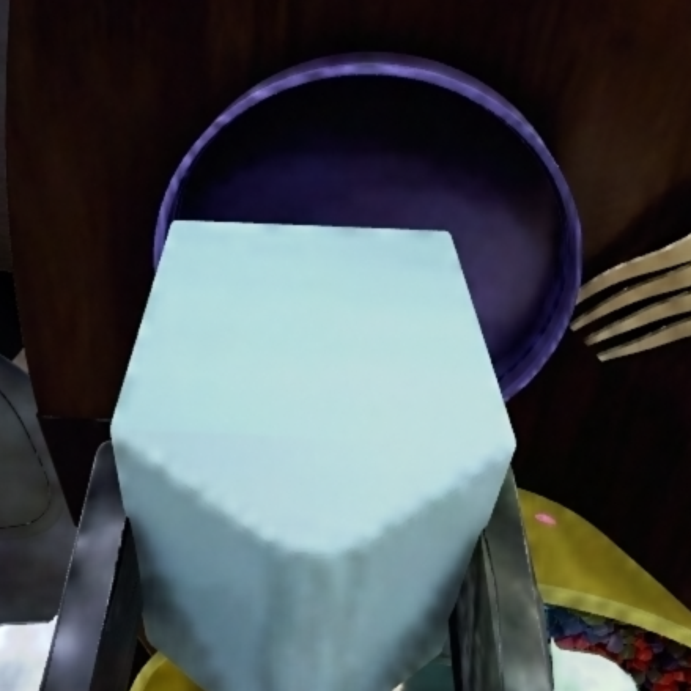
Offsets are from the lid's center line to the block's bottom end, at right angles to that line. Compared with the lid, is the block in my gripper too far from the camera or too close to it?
It's too far from the camera.
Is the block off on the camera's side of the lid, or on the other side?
the other side
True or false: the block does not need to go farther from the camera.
True
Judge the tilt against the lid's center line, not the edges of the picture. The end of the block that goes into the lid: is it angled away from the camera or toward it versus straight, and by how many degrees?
Toward the camera, 3°
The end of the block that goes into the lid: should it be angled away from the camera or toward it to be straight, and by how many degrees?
Away from the camera, 3°
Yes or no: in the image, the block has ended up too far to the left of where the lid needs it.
Yes
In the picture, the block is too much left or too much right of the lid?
Too much left
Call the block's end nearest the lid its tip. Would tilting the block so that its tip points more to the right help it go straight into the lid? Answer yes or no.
yes
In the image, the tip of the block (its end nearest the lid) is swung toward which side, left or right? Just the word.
left
